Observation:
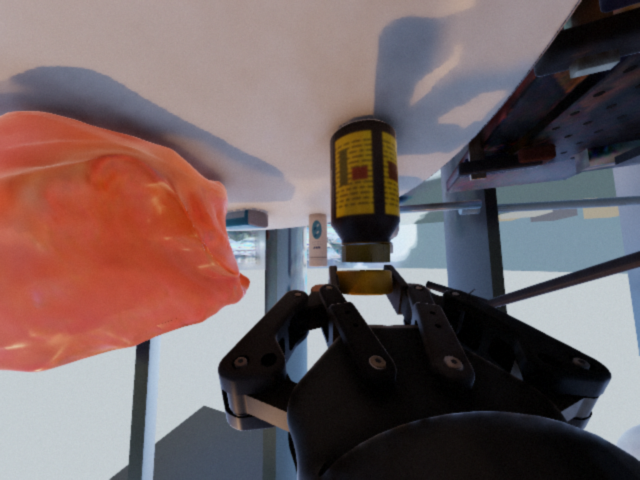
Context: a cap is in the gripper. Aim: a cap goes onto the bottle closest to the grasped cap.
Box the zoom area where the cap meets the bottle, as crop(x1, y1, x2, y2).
crop(320, 230, 420, 330)
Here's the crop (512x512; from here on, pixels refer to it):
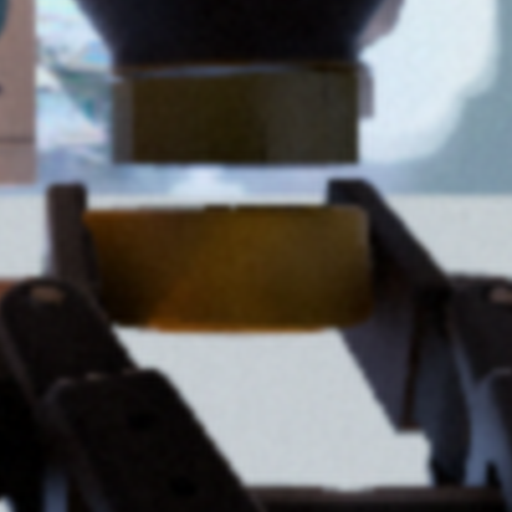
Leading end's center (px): (218,205)
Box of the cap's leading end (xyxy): [78, 204, 366, 207]
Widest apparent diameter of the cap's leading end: 288 px
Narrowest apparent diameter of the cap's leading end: 6 px
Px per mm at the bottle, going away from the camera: 0.2
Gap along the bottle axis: 6.0 mm
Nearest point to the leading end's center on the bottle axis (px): (234,205)
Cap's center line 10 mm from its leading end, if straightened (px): (220,273)
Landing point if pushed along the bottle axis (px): (217,165)
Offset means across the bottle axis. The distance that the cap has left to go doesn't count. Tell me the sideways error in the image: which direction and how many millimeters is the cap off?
Left, 2.4 mm
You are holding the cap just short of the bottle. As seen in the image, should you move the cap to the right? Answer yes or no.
Yes
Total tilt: 3.0°
